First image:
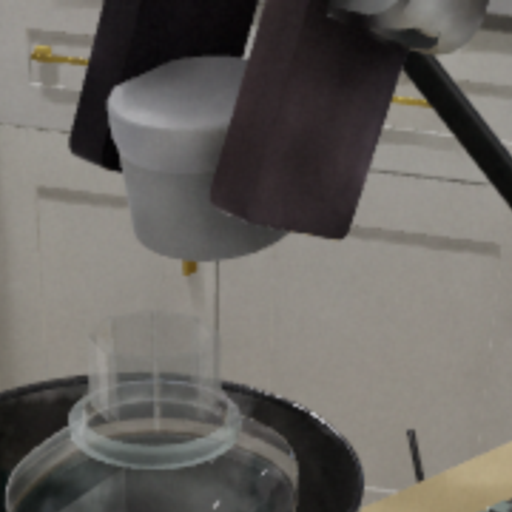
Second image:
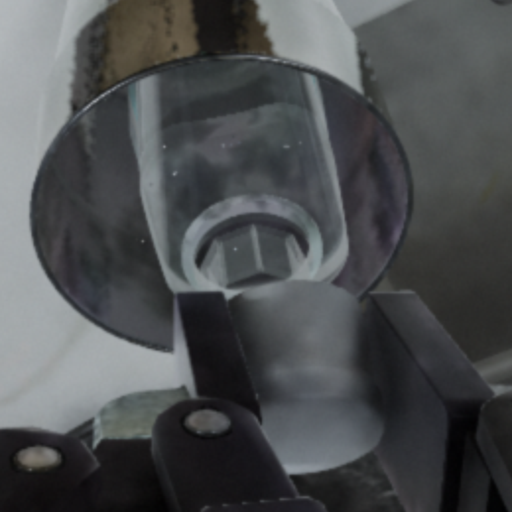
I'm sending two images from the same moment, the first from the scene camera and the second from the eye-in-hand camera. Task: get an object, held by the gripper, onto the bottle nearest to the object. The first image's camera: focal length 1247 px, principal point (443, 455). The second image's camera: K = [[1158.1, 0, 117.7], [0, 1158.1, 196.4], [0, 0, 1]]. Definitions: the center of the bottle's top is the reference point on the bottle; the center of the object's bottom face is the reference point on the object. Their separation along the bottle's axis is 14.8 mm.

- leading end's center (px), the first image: (217, 219)
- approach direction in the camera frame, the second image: [-0.01, -0.61, 0.79]
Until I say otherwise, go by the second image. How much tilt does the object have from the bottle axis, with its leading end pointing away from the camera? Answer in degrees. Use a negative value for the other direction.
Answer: -14
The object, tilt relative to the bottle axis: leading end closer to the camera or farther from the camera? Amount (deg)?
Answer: closer, 14°
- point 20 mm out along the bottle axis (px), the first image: (152, 194)
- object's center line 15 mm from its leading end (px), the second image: (299, 414)
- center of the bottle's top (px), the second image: (260, 307)
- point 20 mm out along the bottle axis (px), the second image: (275, 398)
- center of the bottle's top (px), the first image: (155, 334)
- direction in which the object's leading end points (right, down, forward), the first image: [0.02, 0.76, 0.65]
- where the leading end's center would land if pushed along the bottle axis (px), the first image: (216, 317)
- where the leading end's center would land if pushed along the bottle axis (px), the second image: (272, 258)
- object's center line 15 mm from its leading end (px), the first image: (200, 118)
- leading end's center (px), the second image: (284, 323)
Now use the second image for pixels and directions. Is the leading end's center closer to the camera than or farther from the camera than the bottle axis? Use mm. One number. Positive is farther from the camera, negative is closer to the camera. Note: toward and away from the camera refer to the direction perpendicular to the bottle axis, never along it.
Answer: -10.1
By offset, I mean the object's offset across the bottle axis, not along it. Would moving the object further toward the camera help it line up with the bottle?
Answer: No
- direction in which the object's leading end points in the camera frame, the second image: [-0.05, -0.78, 0.63]
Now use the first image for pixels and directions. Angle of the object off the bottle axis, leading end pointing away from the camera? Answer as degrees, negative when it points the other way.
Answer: 11
